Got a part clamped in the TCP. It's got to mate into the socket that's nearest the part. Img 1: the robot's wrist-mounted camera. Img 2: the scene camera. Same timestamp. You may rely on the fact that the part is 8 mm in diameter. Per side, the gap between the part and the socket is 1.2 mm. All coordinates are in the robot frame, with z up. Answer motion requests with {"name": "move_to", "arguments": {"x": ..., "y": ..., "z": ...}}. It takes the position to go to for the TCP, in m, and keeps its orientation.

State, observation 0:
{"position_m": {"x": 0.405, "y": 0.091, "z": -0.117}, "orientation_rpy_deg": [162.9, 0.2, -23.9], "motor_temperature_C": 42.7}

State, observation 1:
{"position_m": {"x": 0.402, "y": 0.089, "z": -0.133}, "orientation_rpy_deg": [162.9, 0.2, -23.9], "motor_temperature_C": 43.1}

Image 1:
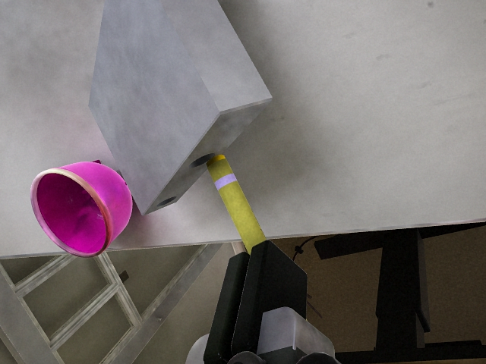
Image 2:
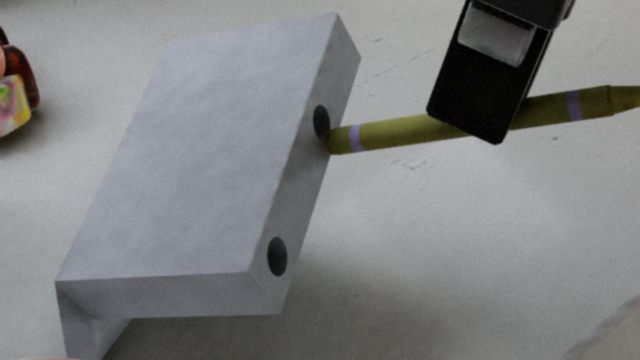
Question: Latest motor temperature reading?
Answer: 43.1 C
